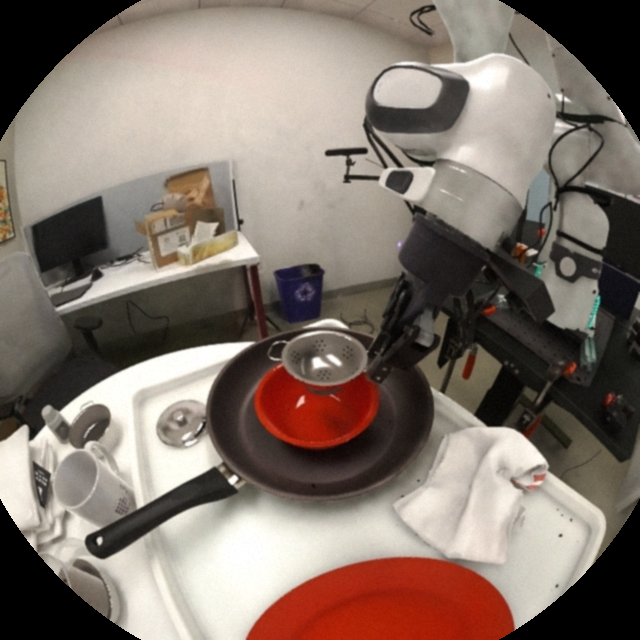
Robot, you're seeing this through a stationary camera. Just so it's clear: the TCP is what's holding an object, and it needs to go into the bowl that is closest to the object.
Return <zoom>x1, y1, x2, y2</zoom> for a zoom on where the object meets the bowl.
<zoom>250, 300, 480, 530</zoom>
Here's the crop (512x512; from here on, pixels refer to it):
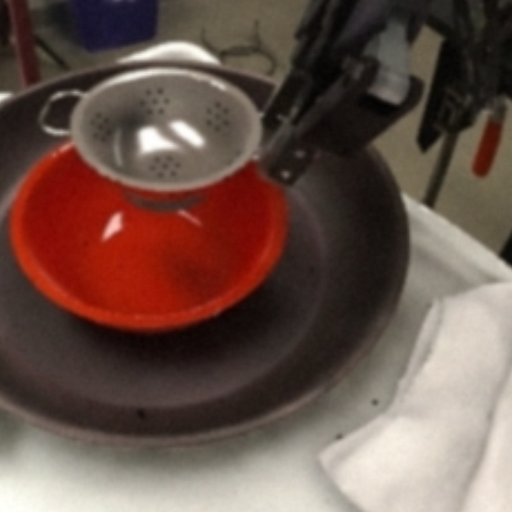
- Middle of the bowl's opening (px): (148, 206)
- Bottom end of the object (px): (164, 175)
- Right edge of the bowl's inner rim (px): (278, 198)
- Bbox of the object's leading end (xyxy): [115, 142, 214, 212]
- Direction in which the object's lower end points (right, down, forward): [0.00, 0.85, 0.52]
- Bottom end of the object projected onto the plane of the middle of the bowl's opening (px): (165, 199)
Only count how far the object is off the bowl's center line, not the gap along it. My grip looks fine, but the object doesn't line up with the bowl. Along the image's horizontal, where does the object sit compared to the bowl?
To the right of it.
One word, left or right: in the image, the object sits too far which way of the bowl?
right
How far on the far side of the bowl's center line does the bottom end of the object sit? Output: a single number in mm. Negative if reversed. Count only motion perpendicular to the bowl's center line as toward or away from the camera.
5.6
